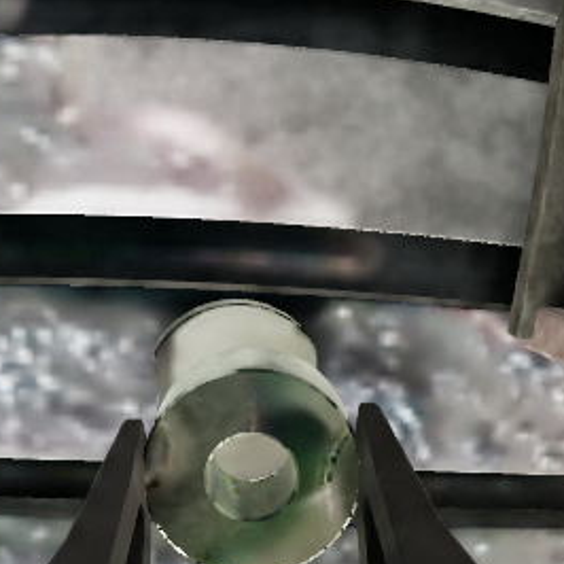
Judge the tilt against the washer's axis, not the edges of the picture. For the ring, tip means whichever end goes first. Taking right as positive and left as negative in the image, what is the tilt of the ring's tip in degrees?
5.3°
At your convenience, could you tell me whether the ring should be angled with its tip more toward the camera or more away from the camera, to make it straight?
Toward
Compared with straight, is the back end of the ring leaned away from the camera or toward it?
Toward the camera
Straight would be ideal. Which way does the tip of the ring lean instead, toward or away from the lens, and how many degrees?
Away from the lens, 3.3°
